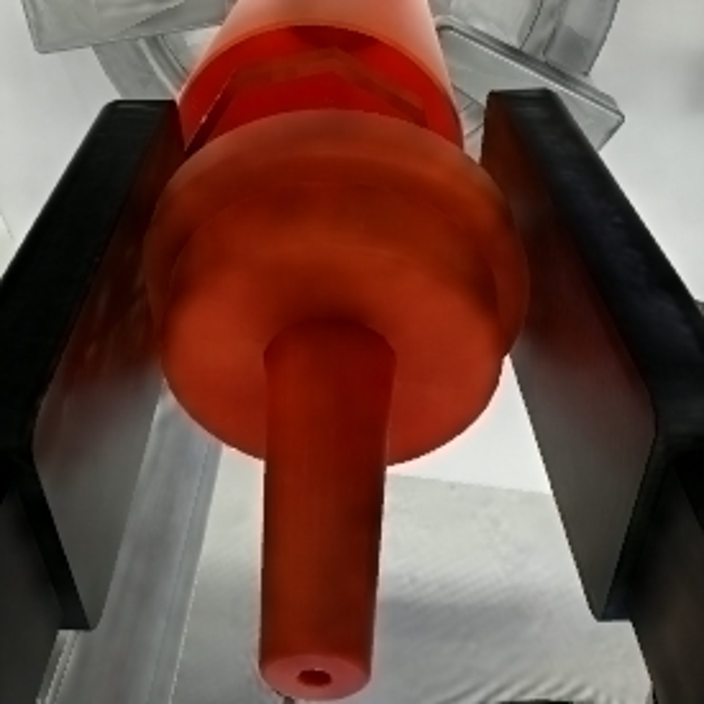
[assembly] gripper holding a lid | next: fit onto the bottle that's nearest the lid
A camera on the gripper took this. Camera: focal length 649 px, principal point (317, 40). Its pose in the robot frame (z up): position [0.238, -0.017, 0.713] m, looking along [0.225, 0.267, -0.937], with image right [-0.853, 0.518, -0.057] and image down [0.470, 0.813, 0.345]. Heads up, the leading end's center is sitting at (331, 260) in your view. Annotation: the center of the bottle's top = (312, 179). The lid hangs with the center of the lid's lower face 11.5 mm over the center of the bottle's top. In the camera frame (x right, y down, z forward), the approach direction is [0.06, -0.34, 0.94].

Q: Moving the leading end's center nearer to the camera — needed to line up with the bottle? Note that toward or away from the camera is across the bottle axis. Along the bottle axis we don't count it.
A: yes
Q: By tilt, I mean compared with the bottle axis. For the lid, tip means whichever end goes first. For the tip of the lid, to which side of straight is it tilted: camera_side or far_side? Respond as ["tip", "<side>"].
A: ["tip", "camera_side"]
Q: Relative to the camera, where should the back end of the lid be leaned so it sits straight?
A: Toward the camera
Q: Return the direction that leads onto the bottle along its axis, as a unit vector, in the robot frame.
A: [0.00, 0.00, -1.00]
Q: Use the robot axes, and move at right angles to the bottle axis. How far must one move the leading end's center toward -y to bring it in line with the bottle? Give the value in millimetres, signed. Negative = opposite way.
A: +3
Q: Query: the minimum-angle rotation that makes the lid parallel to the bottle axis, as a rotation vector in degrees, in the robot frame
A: [5, -1, 0]
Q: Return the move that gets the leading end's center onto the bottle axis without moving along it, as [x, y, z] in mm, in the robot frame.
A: [1.3, -2.9, 0.0]
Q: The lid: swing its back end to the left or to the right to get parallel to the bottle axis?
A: left
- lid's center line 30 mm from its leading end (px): (332, 658)
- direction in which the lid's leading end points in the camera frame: [0.02, -0.42, 0.91]
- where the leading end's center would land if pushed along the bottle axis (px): (335, 193)
